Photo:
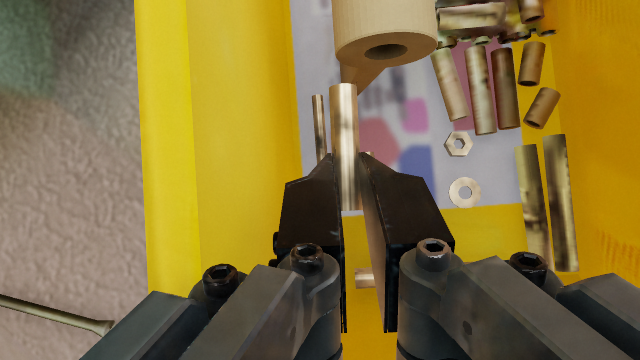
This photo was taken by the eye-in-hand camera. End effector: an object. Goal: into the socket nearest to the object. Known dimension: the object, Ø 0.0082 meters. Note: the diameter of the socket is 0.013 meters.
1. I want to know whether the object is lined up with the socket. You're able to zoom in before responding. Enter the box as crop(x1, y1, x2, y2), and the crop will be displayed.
crop(250, 30, 460, 240)
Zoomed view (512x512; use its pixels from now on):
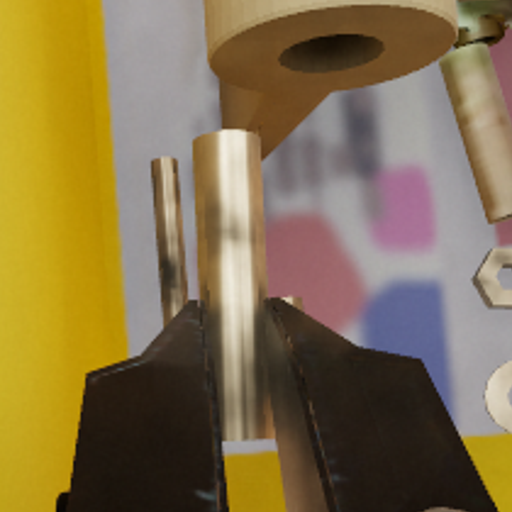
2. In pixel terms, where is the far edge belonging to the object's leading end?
(228, 149)
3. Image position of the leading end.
(226, 140)
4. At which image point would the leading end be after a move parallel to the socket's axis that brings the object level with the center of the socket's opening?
(220, 60)
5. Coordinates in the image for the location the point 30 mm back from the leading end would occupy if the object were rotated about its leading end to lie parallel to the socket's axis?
(242, 382)
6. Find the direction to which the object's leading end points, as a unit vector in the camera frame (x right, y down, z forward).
[-0.04, -1.00, 0.08]
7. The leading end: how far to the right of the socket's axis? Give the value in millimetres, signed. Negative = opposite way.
-13.7
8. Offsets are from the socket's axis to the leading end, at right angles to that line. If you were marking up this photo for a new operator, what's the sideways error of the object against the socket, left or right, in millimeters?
Left, 13.7 mm
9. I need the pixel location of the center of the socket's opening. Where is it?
(331, 54)
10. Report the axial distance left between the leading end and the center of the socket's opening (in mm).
10.1 mm
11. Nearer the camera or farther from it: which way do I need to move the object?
Farther from it.
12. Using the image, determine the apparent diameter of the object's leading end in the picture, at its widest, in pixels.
68 px
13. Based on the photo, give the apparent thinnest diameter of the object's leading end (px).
19 px
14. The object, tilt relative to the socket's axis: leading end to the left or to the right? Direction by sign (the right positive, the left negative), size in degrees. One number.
1
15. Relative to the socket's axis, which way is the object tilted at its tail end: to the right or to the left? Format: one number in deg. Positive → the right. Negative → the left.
-1
